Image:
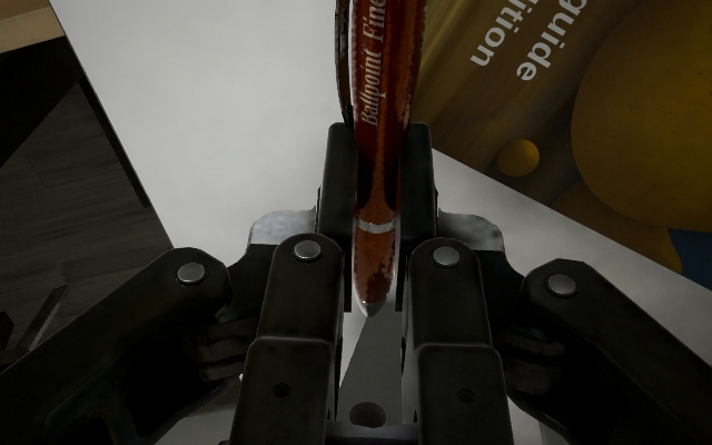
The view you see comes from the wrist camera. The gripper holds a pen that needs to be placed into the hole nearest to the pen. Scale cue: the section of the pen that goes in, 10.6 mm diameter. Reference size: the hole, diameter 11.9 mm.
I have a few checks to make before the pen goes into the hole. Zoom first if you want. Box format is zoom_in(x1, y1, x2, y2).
zoom_in(260, 145, 560, 445)
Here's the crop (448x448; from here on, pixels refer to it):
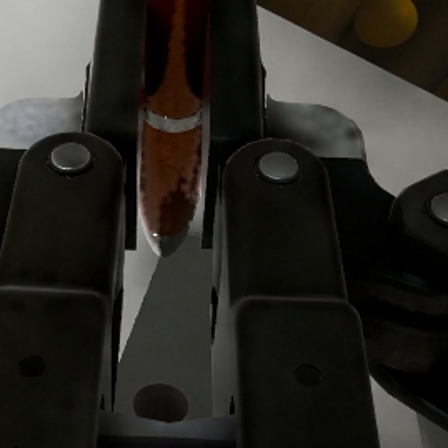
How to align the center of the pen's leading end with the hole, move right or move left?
Right
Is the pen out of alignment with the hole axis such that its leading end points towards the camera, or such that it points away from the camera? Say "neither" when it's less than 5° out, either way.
Away
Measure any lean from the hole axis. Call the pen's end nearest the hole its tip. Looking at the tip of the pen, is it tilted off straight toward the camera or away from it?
Away
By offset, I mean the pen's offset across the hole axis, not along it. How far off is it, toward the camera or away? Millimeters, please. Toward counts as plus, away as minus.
-10 mm
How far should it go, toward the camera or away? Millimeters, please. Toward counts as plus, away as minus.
+10 mm
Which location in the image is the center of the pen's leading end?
(164, 249)
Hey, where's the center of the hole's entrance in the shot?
(160, 405)
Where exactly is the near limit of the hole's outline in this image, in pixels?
(158, 427)
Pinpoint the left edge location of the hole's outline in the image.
(132, 402)
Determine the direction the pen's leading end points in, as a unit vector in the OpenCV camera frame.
[-0.02, 0.55, 0.83]
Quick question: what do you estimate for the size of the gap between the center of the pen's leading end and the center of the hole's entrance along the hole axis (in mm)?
35
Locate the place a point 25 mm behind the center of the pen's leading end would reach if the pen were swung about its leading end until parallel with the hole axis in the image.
(171, 149)
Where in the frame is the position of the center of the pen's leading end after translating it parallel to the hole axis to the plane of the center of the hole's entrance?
(154, 370)
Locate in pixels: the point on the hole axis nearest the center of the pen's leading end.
(170, 282)
